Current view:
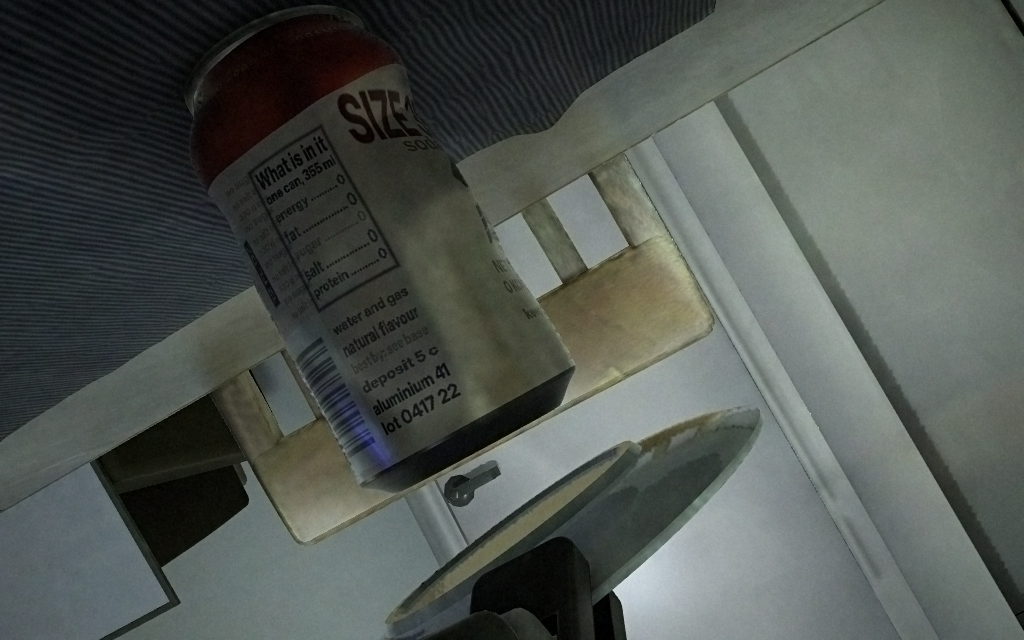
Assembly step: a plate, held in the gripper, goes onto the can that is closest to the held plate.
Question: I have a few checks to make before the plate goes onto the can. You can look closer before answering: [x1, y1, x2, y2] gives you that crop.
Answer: [280, 150, 770, 640]
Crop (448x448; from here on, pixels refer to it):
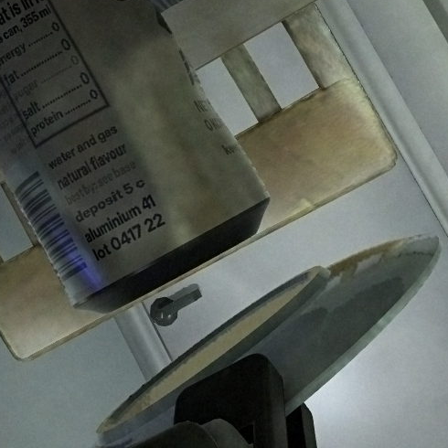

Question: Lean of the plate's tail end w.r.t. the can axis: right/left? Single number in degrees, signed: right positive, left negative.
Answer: 7

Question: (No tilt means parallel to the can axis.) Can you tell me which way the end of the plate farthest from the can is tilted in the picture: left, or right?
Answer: Right

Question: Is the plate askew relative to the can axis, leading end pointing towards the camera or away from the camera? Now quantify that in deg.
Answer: 1 degree away

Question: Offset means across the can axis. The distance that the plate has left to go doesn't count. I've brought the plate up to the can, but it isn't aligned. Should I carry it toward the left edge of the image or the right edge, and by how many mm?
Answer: The right edge, 1.1 mm
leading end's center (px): (210, 345)
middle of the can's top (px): (177, 275)
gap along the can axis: 21.7 mm
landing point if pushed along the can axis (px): (174, 277)
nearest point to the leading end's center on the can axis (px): (212, 341)
